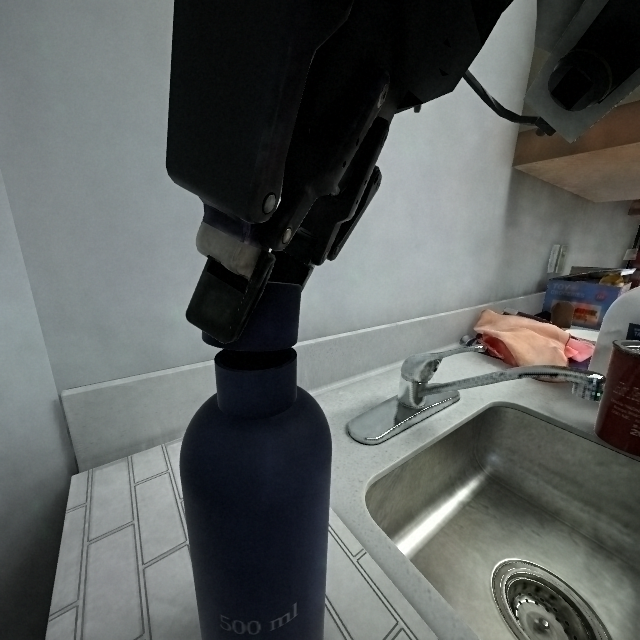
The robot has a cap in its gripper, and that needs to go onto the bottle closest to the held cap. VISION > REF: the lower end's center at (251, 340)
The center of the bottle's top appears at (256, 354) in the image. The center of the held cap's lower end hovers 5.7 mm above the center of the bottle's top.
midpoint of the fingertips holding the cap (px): (240, 327)
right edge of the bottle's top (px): (296, 352)
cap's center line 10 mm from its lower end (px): (252, 318)
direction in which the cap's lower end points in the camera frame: [-0.09, 0.99, 0.13]
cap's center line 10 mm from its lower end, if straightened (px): (250, 319)
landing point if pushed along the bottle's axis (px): (251, 351)
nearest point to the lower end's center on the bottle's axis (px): (256, 343)
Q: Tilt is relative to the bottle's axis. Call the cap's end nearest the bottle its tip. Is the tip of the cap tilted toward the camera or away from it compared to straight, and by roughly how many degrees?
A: Toward the camera, 6°
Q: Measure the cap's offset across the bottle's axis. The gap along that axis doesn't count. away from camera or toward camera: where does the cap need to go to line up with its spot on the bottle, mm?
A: toward camera, 4 mm
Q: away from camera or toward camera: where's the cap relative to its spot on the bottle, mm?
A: away from camera, 4 mm
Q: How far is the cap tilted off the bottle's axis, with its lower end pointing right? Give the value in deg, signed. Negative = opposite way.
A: -5
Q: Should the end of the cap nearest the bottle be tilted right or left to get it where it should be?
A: right
